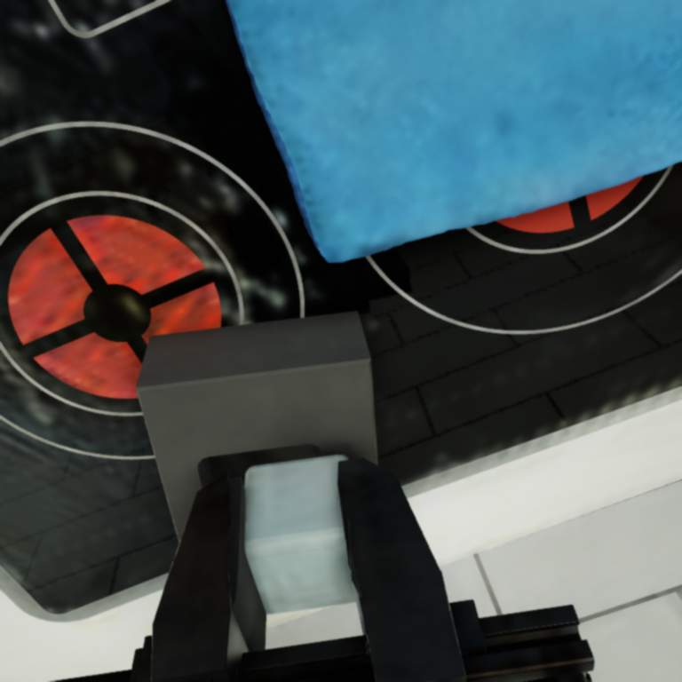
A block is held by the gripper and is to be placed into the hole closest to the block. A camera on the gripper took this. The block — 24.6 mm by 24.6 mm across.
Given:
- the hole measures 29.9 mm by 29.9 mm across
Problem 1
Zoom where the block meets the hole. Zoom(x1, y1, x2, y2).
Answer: zoom(90, 260, 450, 620)
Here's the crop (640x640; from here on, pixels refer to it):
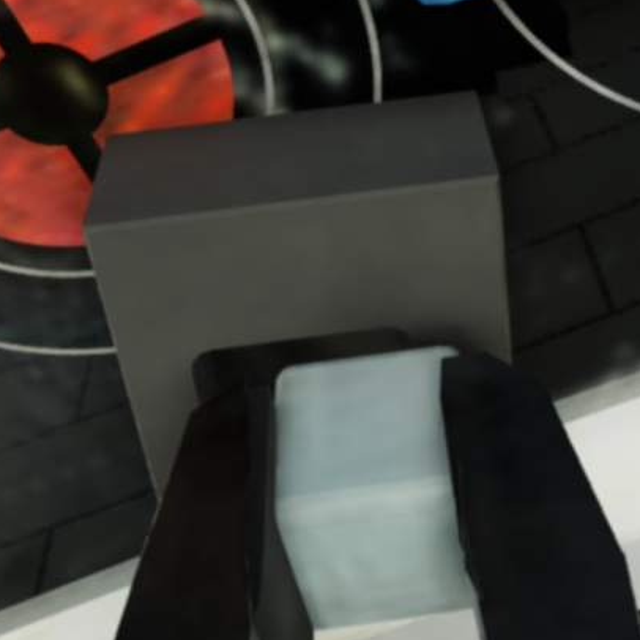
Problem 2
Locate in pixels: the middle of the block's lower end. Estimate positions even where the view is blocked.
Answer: (379, 411)
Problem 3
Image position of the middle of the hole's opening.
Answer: (313, 421)
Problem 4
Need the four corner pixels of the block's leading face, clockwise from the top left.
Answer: (274, 360), (458, 336), (476, 458), (307, 481)
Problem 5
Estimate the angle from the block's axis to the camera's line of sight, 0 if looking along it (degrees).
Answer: 48 deg
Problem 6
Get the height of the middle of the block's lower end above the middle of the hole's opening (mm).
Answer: 4.5 mm
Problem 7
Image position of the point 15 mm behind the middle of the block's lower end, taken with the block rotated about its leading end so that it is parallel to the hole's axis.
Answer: (386, 494)
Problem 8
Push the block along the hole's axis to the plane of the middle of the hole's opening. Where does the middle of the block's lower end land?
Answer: (377, 389)
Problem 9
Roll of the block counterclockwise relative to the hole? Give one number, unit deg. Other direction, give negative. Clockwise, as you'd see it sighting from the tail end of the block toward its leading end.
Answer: 2
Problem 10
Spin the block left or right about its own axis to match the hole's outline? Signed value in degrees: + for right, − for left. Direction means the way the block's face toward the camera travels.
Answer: 2
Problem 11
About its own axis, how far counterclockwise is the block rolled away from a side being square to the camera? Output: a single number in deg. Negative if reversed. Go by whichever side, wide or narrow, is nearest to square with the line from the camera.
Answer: 6
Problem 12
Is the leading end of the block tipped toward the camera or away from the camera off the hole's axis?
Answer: toward
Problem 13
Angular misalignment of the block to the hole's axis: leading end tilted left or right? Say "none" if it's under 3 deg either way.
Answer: none
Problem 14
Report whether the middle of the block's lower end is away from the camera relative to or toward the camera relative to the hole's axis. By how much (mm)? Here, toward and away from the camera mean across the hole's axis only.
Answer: toward, 5.1 mm
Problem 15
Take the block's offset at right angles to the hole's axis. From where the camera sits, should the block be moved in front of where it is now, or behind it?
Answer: behind
